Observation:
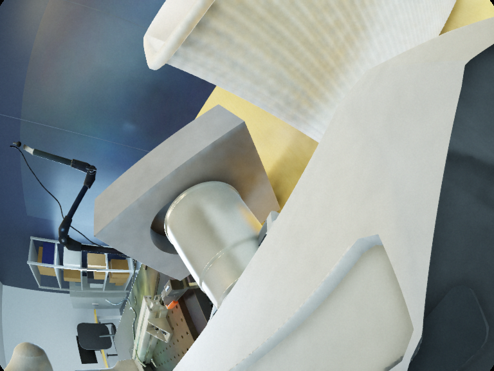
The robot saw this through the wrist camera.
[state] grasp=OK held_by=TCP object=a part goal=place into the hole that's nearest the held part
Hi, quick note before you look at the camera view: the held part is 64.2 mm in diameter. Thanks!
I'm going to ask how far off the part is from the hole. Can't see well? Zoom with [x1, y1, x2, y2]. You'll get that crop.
[70, 80, 290, 300]
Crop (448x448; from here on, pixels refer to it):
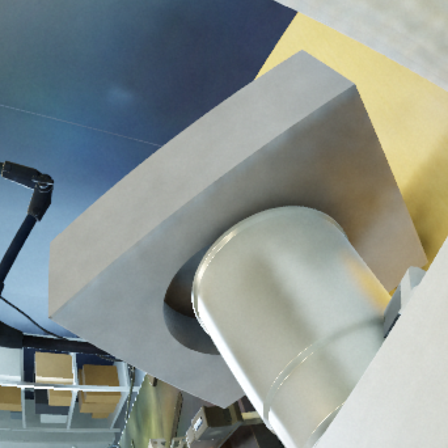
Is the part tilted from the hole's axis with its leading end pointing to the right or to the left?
left
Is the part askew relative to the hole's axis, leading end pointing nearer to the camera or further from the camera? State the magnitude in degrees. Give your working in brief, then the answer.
Leading end at (275, 282)
50 mm back along its center line: (342, 378)
If it were straight, that would be at (338, 389)
The difference has a component of 6.4 px nearer to the camera
At about 1.37 px/mm, that's 6.4 / 1.37 = 4.7 mm
Its back end leans asin(4.7 / 50) = 5° that way, so its leading end points further from the camera
Answer: further, 5°
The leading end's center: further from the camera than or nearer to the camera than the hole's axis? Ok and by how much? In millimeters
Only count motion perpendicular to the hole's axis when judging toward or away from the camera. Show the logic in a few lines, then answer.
Leading end at (275, 282), hole at (249, 298)
Gap along the axis ≈ 3.9 mm
Pushed straight in, it lands at (271, 275)
Its miss has a component of 10.7 px nearer to the camera
Scale that way ≈ 1.71 px/mm
Offset = 10.7 / 1.71 = 6.3 mm
Answer: nearer, 6.3 mm
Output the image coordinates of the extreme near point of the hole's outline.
(216, 240)
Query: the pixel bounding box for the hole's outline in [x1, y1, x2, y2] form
[162, 227, 327, 354]
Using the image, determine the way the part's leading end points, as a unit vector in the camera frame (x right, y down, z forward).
[-0.53, -0.47, 0.71]
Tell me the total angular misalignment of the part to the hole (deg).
6°
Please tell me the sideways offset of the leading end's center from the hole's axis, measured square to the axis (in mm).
13.4 mm
